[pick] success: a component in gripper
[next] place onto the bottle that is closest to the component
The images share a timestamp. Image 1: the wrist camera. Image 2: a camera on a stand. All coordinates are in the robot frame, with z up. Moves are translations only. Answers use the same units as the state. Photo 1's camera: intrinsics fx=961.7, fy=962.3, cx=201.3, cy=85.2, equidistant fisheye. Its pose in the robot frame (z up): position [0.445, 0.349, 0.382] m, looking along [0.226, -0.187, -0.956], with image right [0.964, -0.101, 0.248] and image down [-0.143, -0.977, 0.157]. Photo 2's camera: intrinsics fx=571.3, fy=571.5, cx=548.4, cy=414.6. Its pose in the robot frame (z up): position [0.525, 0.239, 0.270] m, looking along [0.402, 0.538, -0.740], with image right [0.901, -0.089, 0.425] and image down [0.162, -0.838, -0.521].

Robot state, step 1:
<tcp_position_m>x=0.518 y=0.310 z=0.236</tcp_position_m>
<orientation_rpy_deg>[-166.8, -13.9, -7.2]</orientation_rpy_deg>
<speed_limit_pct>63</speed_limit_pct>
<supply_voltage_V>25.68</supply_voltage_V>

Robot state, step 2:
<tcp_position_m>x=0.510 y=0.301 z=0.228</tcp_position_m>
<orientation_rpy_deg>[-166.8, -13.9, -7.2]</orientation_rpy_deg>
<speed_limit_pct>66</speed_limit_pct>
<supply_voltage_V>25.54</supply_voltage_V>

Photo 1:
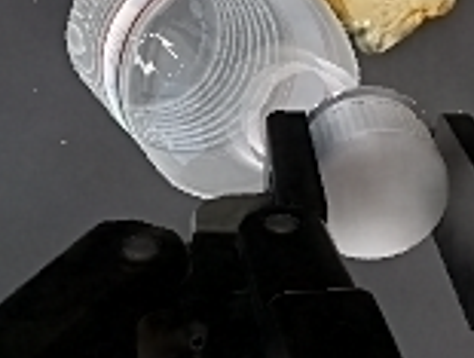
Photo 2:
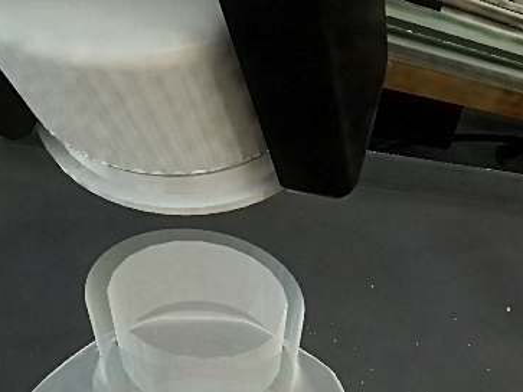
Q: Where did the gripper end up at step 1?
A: x=0.518 y=0.310 z=0.236
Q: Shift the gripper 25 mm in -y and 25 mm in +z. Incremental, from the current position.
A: x=0.000 y=-0.025 z=0.025
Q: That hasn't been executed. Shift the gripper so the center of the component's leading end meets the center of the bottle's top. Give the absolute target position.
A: x=0.510 y=0.301 z=0.199
